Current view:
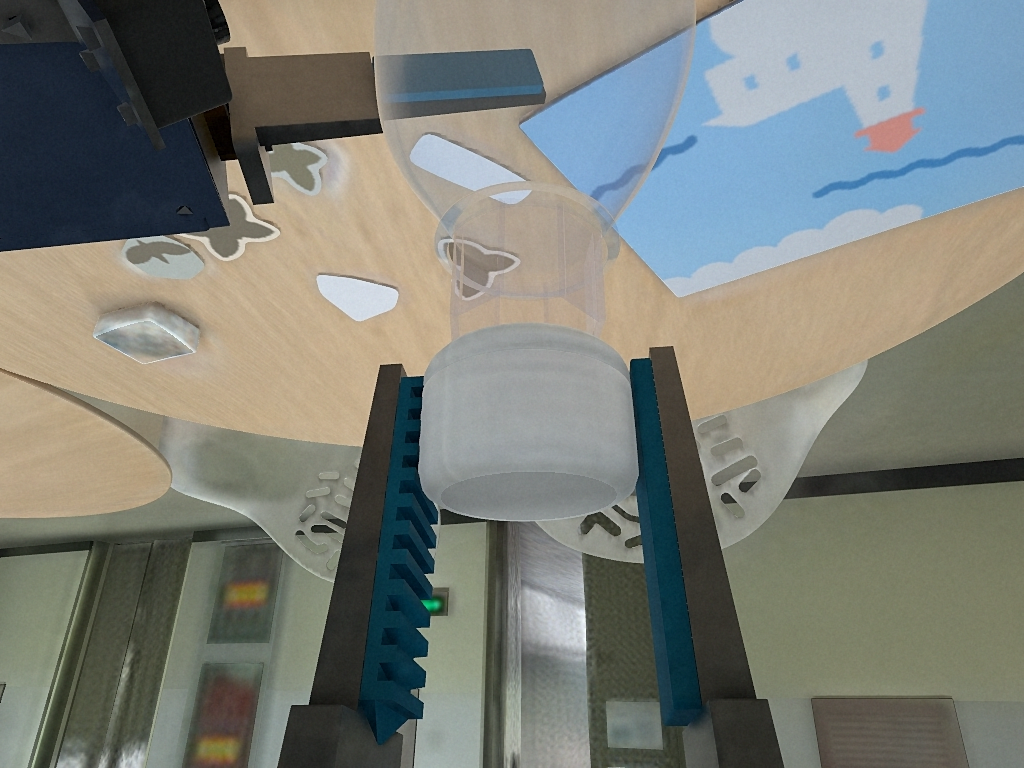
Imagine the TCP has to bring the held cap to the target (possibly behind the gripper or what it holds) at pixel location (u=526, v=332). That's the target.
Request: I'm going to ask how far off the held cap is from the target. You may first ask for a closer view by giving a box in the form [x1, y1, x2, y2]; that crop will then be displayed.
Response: [350, 140, 730, 520]
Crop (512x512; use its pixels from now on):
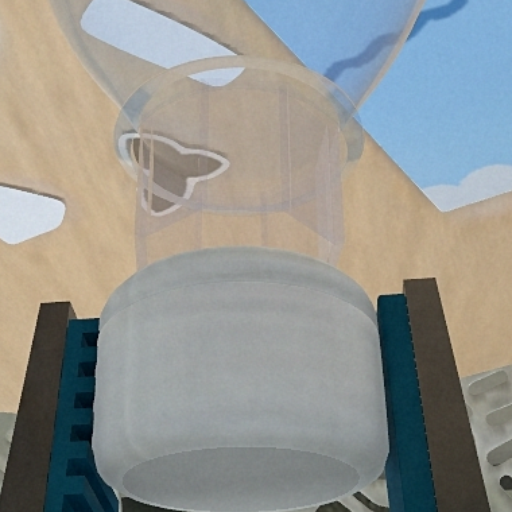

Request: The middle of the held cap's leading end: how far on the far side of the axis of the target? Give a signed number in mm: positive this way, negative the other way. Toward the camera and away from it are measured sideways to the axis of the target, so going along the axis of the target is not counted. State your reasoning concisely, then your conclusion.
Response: Leading end at (237, 307), target at (237, 259)
Gap along the axis ≈ 7.8 mm
Pushed straight on, it lands at (237, 251)
Its miss has a component of 7.7 px nearer to the camera
Scale that way ≈ 3.96 px/mm
Offset = 7.7 / 3.96 = 1.9 mm
Final answer: -1.9

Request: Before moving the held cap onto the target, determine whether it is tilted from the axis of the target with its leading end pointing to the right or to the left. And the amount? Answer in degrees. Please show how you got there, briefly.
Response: Leading end at (237, 307)
20 mm back along its center line: (240, 467)
If it were straight, that would be at (236, 468)
The difference has a component of 3.4 px to the right
At about 8.99 px/mm, that's 3.4 / 8.99 = 0.4 mm
Its back end leans asin(0.4 / 20) = 1° that way, so its leading end points to the left
Final answer: left, 1°
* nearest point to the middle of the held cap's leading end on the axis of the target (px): (237, 314)
